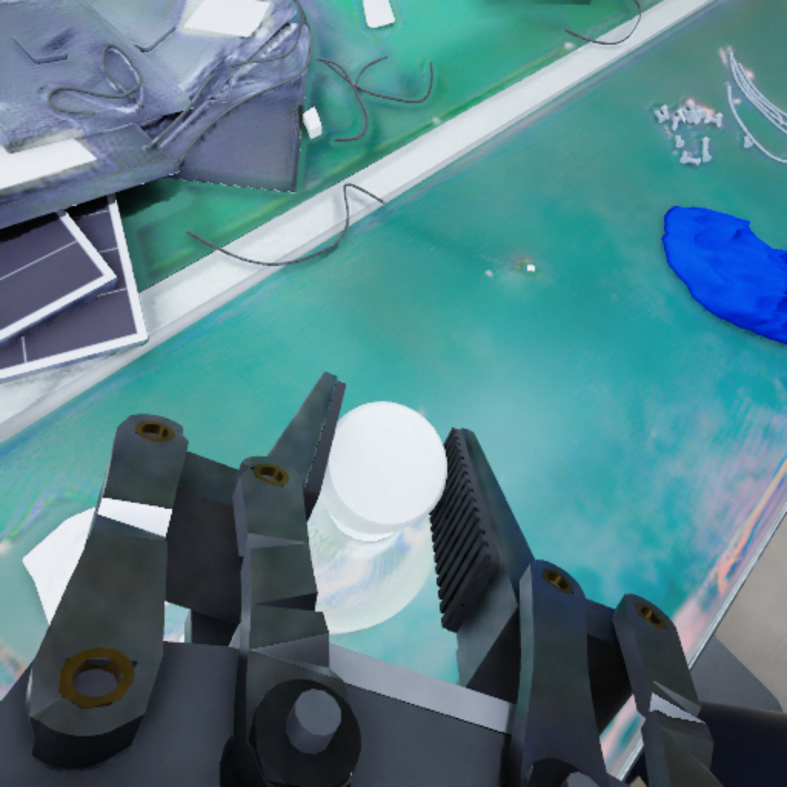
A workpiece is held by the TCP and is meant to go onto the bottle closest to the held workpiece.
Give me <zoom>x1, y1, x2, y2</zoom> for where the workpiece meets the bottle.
<zoom>240, 370, 460, 590</zoom>
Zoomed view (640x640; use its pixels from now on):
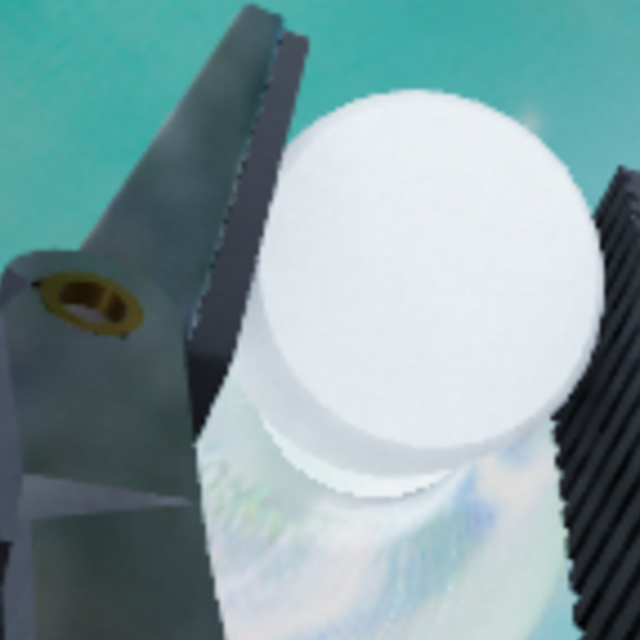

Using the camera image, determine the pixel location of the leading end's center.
[390, 296]

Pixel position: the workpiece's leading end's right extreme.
[556, 307]

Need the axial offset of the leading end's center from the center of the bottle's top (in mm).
37.7 mm

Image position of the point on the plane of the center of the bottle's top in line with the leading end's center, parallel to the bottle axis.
[352, 383]

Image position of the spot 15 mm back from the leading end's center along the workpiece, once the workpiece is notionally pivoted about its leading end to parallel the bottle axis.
[410, 250]

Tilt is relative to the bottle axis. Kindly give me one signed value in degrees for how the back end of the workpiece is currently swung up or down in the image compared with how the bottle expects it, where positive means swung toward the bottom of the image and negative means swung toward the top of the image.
+7°

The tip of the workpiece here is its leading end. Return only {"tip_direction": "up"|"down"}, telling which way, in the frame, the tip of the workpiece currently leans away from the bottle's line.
{"tip_direction": "up"}

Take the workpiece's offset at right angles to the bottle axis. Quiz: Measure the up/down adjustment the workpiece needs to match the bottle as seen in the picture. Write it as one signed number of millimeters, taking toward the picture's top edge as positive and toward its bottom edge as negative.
+1.3 mm

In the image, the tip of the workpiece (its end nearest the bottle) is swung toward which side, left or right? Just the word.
left

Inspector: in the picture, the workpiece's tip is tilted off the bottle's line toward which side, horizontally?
Left
